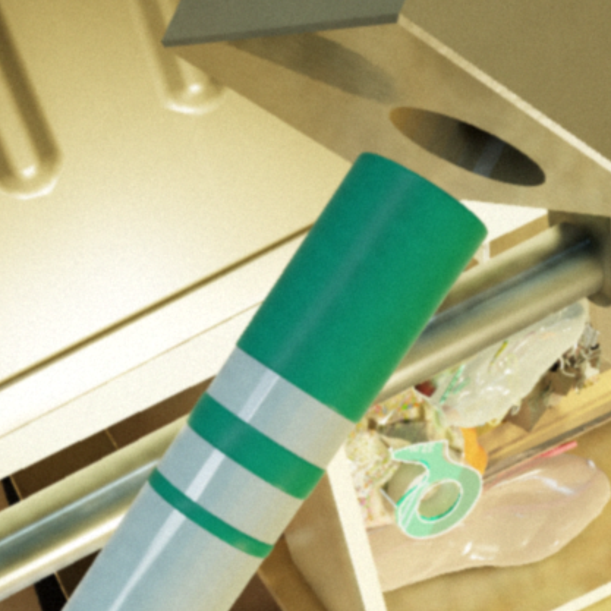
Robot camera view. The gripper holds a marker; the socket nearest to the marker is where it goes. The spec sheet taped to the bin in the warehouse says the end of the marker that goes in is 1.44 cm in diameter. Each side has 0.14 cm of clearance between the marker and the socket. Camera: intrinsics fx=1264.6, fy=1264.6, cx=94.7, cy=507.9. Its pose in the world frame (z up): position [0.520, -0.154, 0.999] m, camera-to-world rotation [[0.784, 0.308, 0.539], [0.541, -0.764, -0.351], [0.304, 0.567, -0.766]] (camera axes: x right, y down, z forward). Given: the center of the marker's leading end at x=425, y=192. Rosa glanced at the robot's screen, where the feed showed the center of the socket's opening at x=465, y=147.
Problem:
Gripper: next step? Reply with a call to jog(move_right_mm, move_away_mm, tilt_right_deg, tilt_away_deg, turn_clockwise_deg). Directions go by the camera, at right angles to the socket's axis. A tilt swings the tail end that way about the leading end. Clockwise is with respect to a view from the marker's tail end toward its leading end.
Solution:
jog(1.6, 9.9, 7, -3, 0)
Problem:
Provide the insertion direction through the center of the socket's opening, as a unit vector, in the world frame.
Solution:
[0.00, 0.96, -0.28]
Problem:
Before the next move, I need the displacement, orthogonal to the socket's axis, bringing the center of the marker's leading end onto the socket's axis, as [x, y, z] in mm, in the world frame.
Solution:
[7.6, -1.9, -6.3]
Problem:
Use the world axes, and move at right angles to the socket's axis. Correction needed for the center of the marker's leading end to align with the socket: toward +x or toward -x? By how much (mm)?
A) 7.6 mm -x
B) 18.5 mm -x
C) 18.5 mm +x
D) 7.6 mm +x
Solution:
D
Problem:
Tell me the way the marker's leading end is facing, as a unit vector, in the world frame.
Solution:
[0.07, 0.98, -0.16]
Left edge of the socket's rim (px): x=388, y=113
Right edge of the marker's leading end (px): x=490, y=232
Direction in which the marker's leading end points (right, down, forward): [0.54, -0.82, -0.19]
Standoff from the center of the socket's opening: 7.8 mm
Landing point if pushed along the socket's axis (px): x=463, y=116
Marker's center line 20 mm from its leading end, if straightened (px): x=329, y=381
